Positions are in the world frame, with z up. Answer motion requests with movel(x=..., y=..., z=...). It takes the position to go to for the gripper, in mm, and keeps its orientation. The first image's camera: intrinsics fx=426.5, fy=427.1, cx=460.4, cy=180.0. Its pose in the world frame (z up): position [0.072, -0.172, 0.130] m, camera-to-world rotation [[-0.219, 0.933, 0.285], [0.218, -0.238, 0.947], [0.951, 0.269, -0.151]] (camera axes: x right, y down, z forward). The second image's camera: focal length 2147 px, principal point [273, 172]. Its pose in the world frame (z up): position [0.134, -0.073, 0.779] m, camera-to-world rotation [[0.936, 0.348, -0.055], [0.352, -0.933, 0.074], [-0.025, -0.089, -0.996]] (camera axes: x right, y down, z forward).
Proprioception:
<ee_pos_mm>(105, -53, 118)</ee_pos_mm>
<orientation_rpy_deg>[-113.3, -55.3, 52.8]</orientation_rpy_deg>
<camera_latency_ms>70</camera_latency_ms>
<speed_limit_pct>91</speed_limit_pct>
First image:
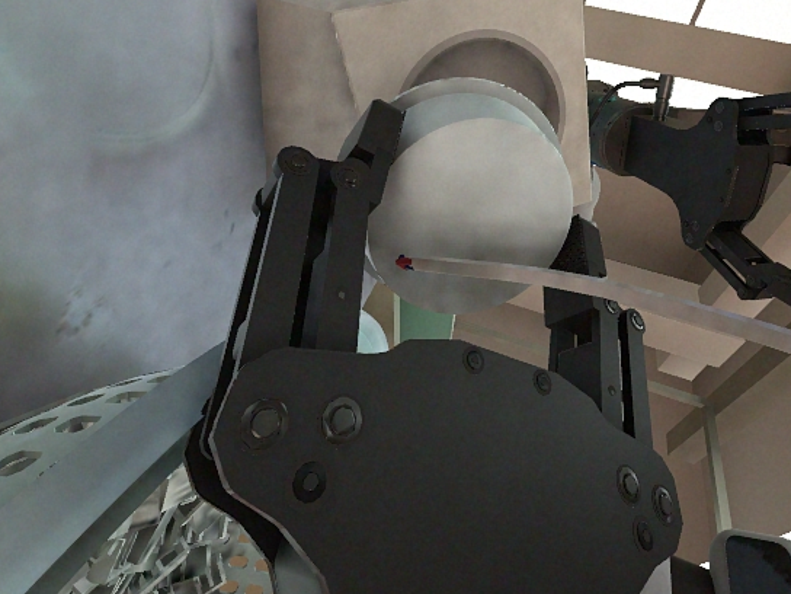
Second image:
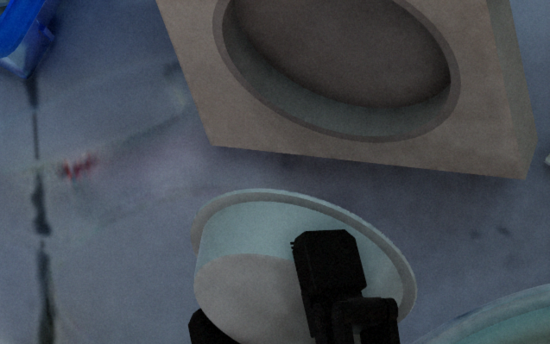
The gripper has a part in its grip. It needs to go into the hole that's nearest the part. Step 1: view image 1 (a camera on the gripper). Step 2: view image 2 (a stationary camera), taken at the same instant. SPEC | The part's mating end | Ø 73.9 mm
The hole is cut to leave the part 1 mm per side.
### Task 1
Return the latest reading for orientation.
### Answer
[-113.3, -55.3, 52.8]

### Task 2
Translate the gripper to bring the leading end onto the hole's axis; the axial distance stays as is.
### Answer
movel(x=91, y=-39, z=142)
